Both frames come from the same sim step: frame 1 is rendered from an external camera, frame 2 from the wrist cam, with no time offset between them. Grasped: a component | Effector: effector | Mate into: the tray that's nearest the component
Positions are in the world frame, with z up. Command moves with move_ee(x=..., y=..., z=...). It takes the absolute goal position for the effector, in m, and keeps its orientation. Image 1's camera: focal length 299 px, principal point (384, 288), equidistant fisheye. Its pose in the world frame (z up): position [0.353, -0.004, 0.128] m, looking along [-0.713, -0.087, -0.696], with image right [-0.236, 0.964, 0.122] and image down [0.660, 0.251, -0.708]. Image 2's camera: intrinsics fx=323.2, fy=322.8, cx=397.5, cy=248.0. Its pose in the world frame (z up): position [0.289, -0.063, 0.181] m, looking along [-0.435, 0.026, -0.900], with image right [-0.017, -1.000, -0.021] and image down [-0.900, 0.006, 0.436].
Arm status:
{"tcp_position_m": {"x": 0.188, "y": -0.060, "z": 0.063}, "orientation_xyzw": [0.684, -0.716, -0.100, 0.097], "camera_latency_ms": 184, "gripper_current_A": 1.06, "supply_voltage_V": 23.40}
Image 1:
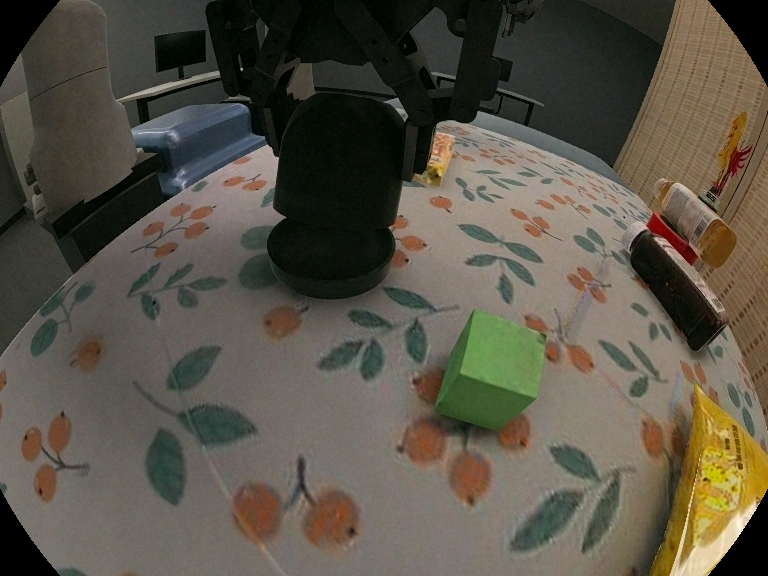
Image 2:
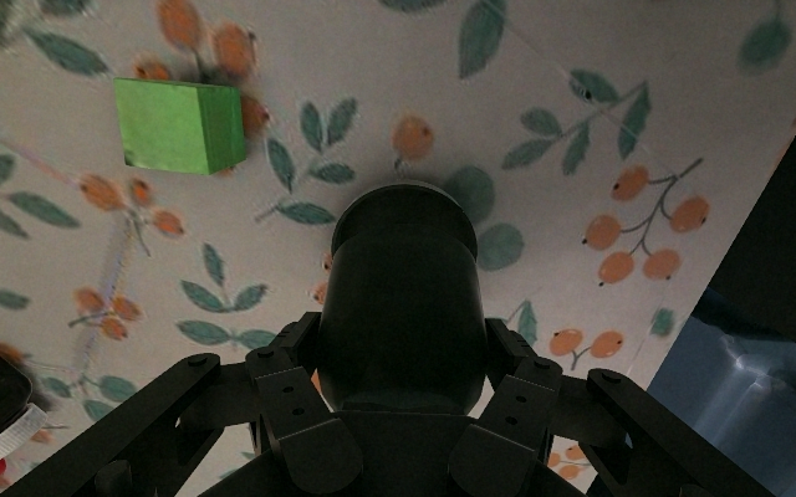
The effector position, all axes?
{"x": 0.188, "y": -0.060, "z": 0.063}
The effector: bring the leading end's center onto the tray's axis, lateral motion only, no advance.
move_ee(x=0.192, y=-0.060, z=0.063)
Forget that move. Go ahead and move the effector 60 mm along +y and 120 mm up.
move_ee(x=0.188, y=0.000, z=0.183)
